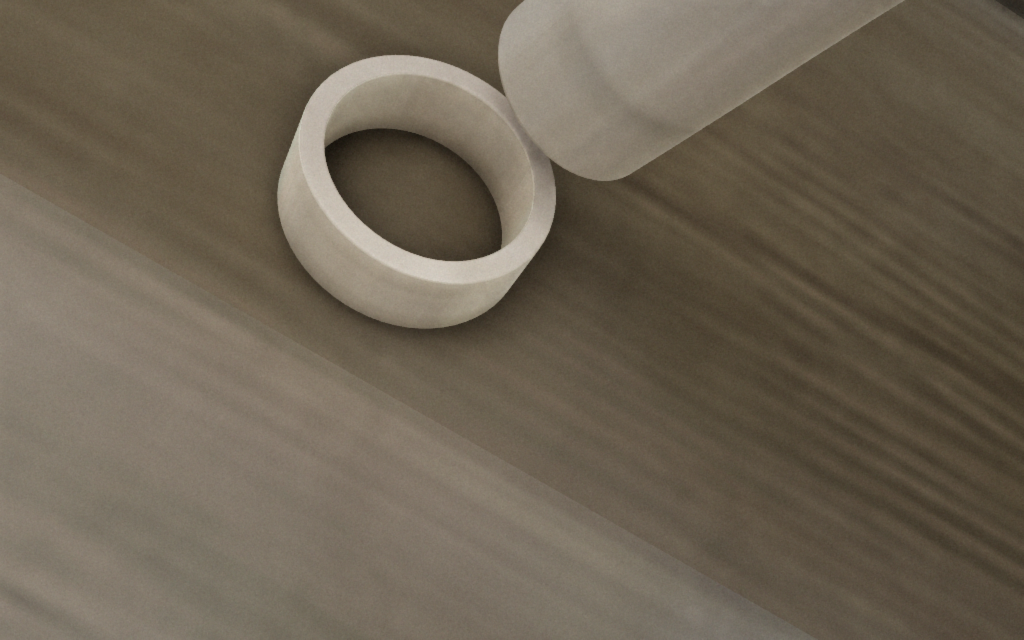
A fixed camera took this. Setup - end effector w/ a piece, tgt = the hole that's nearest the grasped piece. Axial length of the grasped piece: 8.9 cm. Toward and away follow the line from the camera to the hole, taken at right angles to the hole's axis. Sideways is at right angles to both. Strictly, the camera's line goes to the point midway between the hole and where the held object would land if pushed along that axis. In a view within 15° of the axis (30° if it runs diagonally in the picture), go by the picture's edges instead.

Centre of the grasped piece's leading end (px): (574, 90)
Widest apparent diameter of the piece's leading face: 201 px
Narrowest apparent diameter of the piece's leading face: 127 px
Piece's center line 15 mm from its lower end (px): (643, 40)
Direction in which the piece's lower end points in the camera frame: [-0.60, 0.32, 0.74]
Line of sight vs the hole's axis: 40°
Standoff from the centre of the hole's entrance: 13.1 mm
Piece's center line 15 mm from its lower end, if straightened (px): (620, 23)
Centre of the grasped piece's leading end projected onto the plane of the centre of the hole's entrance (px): (540, 142)
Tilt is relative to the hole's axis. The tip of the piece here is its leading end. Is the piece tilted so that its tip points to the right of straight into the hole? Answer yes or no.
no
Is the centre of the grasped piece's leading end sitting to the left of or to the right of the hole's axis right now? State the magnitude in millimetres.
12.2 mm right
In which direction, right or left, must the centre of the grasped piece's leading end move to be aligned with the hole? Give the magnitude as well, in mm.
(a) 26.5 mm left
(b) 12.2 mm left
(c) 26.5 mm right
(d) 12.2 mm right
b
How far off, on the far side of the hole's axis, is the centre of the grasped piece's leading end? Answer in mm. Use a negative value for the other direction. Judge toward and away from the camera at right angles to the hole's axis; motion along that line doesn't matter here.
15.5
